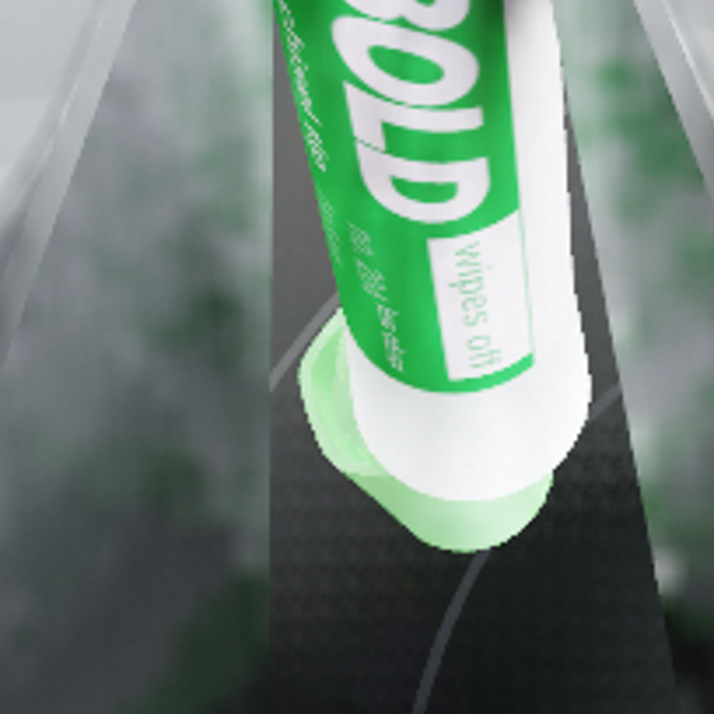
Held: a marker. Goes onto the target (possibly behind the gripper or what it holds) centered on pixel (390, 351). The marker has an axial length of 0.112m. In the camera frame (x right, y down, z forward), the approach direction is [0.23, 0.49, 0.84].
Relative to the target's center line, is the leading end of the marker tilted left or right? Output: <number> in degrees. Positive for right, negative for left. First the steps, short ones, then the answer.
Leading end at (471, 390)
50 mm back along its center line: (426, 71)
If it were straight, that would be at (289, 100)
The difference has a component of 134.1 px right
At about 15.07 px/mm, that's 134.1 / 15.07 = 8.9 mm
Its top leans asin(8.9 / 50) = 10° that way, so its leading end points left
So: -10
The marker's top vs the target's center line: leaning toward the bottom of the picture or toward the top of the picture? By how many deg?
Up, 2°
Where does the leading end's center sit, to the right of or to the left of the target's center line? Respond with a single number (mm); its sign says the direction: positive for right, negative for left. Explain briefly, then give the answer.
Leading end at (471, 390), target at (390, 351)
Gap along the axis ≈ 3.4 mm
Pushed straight on, it lands at (481, 406)
Its miss has a component of 91.3 px right
Scale that way ≈ 11.83 px/mm
Offset = 91.3 / 11.83 = 7.7 mm
So: 7.7
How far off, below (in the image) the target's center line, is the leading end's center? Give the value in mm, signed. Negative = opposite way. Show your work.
Leading end at (471, 390), target at (390, 351)
Gap along the axis ≈ 3.4 mm
Pushed straight on, it lands at (481, 406)
Its miss has a component of 63.5 px toward the bottom of the picture
Scale that way ≈ 11.34 px/mm
Offset = 63.5 / 11.34 = 5.6 mm
So: 5.6
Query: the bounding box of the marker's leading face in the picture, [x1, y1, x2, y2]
[354, 284, 588, 501]
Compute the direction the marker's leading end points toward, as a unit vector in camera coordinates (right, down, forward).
[0.05, 0.53, 0.85]
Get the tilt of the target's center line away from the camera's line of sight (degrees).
28°
